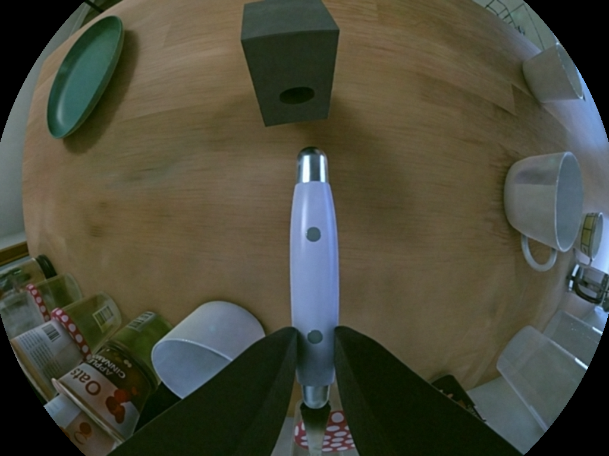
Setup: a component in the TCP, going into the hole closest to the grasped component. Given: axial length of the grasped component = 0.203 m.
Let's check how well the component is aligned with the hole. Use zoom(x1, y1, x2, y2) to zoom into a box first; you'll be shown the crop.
zoom(170, 30, 440, 300)
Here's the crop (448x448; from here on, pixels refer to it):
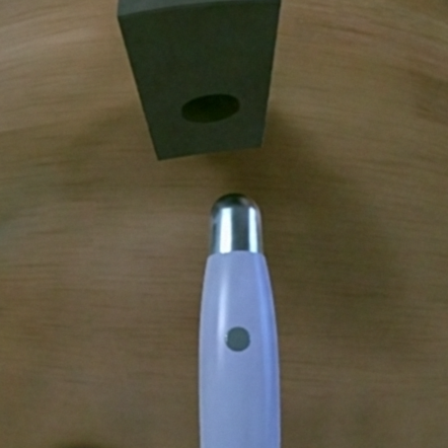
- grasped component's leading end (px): [234, 195]
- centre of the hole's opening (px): [210, 109]
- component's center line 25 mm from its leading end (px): [237, 288]
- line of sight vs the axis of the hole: 46.0°
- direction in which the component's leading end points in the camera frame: [-0.01, -0.98, 0.21]
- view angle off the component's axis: 56.7°
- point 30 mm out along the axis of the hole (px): [225, 188]
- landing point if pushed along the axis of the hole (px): [215, 102]
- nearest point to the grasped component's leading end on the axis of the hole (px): [227, 201]
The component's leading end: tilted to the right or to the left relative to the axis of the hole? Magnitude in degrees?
7.3° right
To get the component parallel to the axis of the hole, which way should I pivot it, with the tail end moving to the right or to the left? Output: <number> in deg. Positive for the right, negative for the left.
7.3
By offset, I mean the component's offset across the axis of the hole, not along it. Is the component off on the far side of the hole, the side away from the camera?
No
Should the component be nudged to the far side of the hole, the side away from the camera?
Yes
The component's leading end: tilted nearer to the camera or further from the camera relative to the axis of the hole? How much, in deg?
3.5° further
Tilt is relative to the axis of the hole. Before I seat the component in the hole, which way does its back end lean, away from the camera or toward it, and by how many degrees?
Toward the camera, by 3.5 degrees.
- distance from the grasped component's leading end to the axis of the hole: 3 mm
